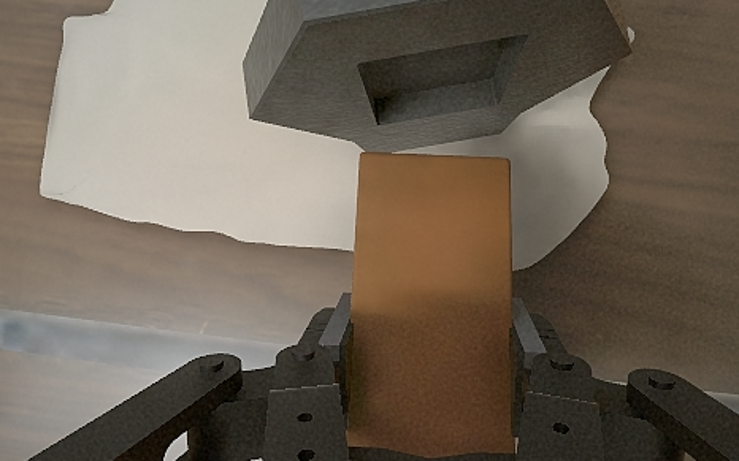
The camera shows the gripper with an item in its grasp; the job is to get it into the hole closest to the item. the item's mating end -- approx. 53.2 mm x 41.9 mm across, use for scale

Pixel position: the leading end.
[433, 180]

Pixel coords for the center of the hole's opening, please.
[439, 87]

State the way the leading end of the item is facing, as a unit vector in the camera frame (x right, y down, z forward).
[0.06, -0.97, 0.24]

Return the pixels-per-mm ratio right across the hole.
3.3

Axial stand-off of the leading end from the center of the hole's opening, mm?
25 mm

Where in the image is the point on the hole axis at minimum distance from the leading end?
[454, 168]

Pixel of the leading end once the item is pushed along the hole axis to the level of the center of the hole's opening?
[420, 106]

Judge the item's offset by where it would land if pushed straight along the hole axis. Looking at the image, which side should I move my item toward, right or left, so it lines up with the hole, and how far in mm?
Right, 7 mm

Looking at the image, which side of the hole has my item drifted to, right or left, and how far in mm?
Left, 7 mm

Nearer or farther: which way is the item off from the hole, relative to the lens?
Farther

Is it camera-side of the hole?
No.

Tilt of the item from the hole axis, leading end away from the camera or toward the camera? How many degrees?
away, 7°

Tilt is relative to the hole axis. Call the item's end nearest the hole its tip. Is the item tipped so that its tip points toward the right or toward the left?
Its tip points toward the right.

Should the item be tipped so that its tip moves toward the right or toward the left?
Its tip should move toward the left.
